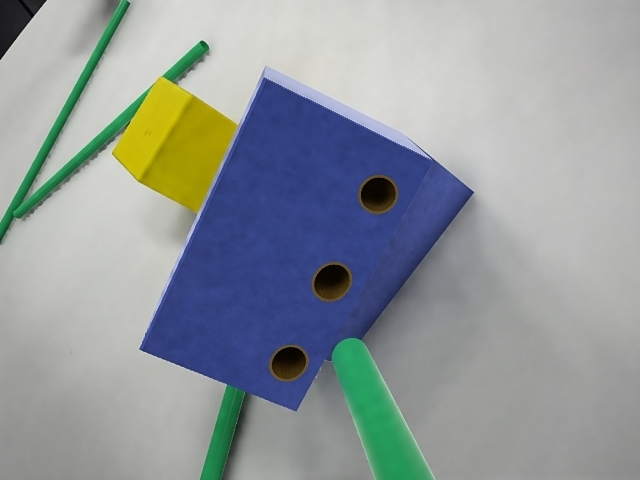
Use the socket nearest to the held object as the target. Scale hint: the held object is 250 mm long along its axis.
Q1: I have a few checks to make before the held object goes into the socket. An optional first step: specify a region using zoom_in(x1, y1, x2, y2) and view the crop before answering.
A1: zoom_in(190, 190, 460, 460)
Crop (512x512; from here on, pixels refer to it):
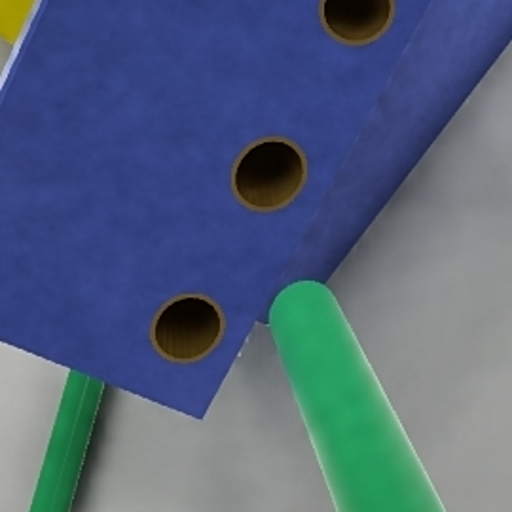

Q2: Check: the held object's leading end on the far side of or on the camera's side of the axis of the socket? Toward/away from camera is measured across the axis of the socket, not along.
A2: far side

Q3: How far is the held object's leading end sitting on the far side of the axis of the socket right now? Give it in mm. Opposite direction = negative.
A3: +3.9

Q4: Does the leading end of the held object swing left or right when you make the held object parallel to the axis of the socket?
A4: right

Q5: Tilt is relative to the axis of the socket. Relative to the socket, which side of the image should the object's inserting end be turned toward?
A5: Right

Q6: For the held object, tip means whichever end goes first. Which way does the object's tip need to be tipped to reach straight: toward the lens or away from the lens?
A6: Toward the lens, by 5°.

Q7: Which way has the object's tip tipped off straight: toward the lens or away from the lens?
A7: Away from the lens, by 5°.
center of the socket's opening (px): [269, 174]
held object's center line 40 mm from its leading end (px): [372, 487]
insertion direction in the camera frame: [-0.07, -0.31, 0.95]
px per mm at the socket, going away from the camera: 6.5
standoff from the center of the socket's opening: 35.2 mm
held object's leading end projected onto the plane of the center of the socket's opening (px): [276, 198]
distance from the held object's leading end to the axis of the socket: 3.9 mm
